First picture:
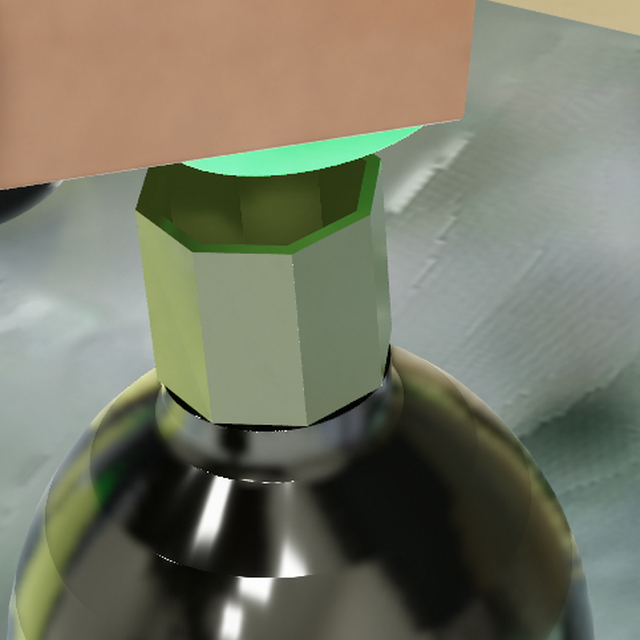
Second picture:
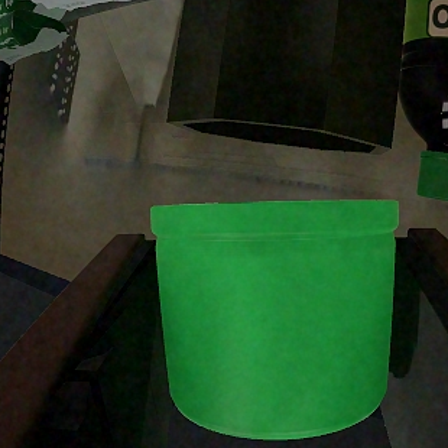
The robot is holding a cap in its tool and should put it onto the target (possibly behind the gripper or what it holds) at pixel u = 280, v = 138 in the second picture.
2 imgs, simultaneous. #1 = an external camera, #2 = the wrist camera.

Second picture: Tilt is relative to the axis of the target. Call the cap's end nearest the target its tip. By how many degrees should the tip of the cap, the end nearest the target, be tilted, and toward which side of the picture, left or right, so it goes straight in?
9° to the right
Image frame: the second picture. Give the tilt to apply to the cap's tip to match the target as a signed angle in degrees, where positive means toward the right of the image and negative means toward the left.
+9°
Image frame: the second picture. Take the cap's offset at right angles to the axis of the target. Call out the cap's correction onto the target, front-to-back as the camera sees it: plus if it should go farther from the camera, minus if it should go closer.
-5.8 mm
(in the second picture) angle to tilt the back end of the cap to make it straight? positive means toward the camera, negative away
-3°
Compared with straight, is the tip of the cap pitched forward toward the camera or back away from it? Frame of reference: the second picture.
The tip is pitched back away from the camera.
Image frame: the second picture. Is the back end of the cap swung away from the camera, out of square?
No
